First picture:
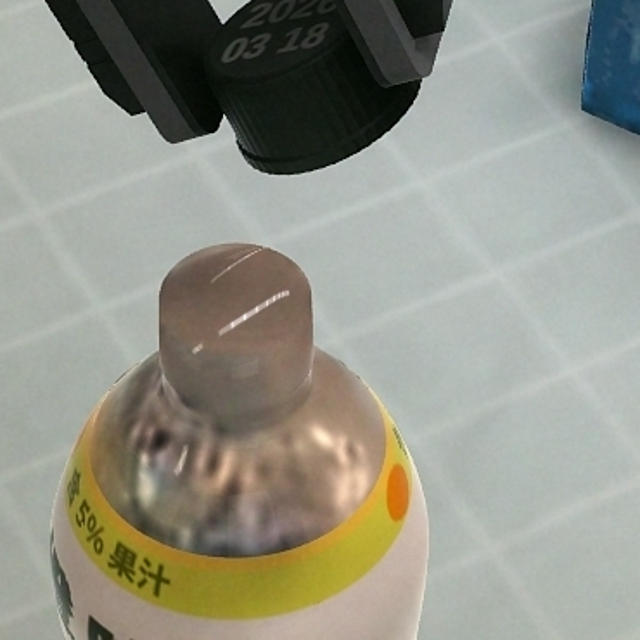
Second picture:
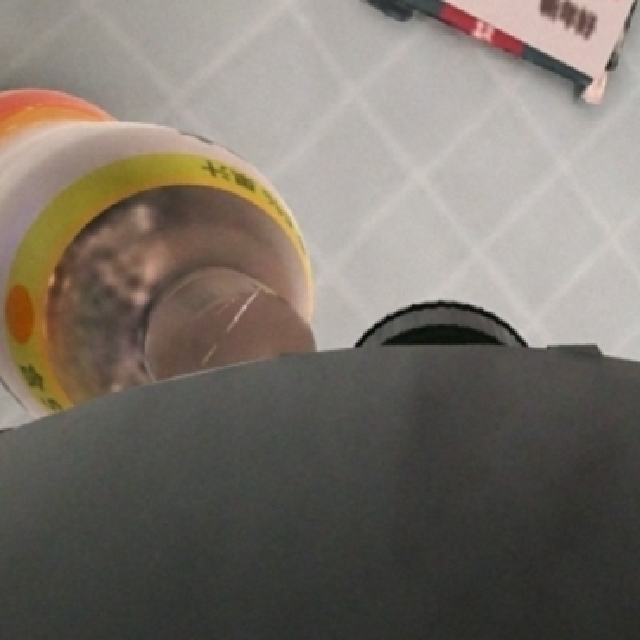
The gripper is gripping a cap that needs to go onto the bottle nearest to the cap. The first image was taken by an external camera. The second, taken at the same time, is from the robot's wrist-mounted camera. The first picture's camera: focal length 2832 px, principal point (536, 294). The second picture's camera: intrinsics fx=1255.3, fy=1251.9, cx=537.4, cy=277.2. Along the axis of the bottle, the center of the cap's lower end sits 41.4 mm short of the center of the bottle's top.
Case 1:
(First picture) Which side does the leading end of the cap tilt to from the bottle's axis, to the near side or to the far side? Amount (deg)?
11° to the near side
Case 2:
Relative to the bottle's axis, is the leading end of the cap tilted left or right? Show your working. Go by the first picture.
Leading end at (332, 111)
10 mm back along its center line: (304, 60)
If it were straight, that would be at (332, 62)
The difference has a component of 28.3 px left
At about 6.66 px/mm, that's 28.3 / 6.66 = 4.2 mm
Its rear end leans asin(4.2 / 10) = 25° that way, so its leading end points right
Final answer: Right
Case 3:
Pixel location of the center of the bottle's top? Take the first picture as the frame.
(235, 297)
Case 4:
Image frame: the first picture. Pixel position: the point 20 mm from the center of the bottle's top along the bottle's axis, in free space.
(232, 210)
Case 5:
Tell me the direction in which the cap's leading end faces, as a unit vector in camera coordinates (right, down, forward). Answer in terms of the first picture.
[0.39, 0.73, 0.56]
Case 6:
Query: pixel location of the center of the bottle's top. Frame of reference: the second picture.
(246, 363)
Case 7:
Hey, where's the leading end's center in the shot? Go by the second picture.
(441, 402)
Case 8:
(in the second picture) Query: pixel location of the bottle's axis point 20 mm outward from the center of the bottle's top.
(288, 397)
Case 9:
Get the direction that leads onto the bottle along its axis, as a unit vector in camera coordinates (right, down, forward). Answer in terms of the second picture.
[-0.52, -0.21, 0.83]
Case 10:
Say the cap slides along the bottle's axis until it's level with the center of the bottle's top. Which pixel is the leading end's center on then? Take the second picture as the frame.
(331, 333)
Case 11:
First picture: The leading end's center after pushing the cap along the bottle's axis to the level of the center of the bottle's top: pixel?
(331, 296)
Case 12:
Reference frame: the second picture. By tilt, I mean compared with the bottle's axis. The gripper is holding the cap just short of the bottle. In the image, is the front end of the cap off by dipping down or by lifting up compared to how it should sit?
down
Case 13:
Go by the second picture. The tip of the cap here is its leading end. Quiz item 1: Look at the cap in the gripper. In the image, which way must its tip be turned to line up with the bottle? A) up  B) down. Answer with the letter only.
A
